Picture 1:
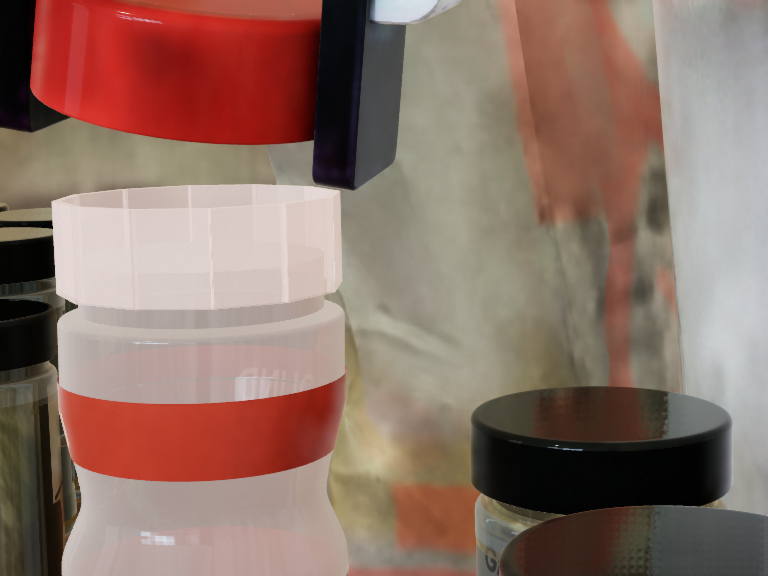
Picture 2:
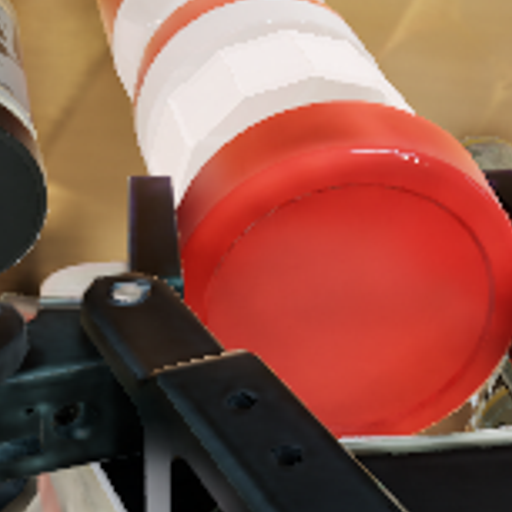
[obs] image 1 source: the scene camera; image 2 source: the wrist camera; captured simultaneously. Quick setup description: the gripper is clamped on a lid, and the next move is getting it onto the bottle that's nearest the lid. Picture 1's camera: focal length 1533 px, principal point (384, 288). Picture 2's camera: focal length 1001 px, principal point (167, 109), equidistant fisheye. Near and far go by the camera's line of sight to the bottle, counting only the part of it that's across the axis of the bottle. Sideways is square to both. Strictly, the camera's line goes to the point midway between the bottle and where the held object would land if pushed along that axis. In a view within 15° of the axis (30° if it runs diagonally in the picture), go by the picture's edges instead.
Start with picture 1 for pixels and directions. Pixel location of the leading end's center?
(195, 99)
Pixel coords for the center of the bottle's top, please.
(198, 196)
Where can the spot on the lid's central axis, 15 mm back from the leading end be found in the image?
(203, 11)
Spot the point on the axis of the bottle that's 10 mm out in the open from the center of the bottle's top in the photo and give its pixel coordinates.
(196, 136)
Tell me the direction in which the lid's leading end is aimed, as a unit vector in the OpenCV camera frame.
[-0.13, 0.93, 0.35]
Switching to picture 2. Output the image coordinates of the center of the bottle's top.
(302, 192)
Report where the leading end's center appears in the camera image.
(334, 255)
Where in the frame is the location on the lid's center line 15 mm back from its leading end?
(348, 302)
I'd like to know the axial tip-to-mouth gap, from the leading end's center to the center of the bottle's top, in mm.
16.2 mm
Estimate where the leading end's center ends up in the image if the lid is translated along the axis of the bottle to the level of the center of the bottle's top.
(305, 201)
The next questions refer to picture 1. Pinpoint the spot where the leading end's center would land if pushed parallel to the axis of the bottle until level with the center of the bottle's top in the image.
(199, 195)
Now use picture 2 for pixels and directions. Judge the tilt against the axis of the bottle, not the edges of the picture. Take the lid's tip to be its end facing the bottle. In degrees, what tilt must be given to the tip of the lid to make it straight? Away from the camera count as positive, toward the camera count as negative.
-13.4°
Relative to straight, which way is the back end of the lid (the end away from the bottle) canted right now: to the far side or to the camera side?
Camera side
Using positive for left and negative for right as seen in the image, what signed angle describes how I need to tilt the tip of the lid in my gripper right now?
6.3°
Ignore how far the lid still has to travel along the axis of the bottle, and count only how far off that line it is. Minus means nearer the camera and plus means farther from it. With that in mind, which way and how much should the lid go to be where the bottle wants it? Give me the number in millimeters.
-1.9 mm
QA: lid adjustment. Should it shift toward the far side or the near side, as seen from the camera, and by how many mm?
Near side, 1.9 mm
